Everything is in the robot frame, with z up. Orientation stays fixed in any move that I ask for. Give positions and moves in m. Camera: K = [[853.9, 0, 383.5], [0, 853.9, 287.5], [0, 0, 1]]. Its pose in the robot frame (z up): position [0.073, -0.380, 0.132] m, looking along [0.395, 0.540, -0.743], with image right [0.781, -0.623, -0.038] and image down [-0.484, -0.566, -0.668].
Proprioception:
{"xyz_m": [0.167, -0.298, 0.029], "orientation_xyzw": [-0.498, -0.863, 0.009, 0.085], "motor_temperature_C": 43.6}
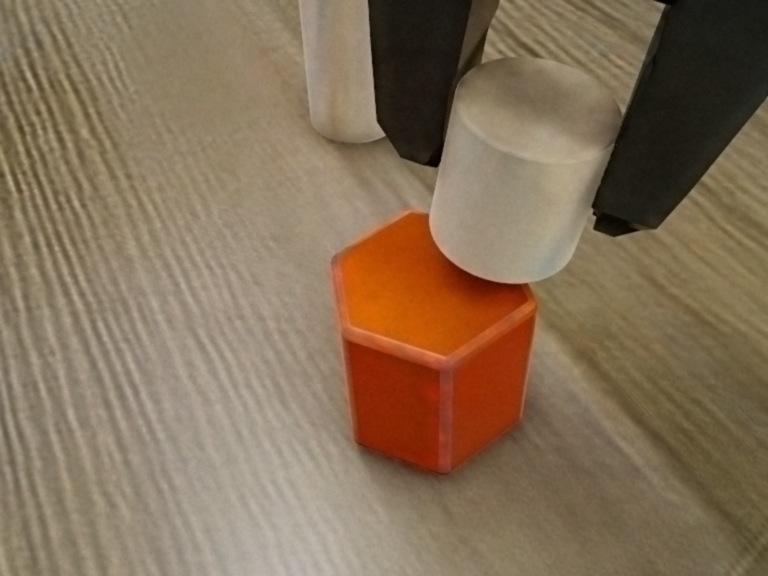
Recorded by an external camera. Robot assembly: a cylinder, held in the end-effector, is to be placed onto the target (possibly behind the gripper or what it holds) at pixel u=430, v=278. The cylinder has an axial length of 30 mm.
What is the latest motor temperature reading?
43.6 C

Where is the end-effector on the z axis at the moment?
0.029 m
